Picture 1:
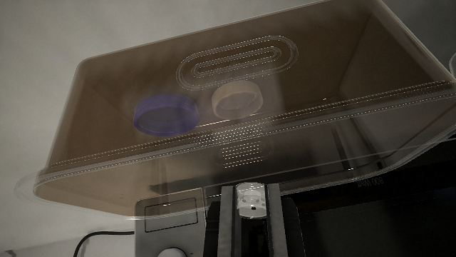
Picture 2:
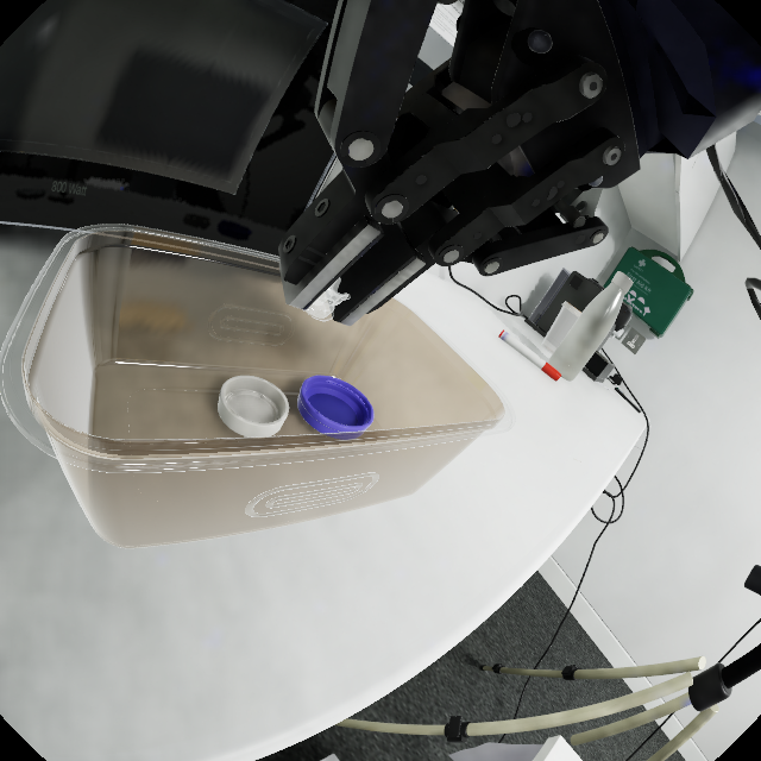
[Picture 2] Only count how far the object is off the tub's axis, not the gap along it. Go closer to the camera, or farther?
Closer.

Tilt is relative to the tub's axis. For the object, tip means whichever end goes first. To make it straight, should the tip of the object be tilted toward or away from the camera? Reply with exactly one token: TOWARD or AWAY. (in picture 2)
TOWARD

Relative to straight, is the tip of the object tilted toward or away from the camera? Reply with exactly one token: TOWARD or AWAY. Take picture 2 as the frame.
AWAY

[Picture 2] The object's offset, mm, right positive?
-2.2 mm

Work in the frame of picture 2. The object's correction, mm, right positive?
2.2 mm

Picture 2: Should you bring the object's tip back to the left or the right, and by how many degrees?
The right, 17°
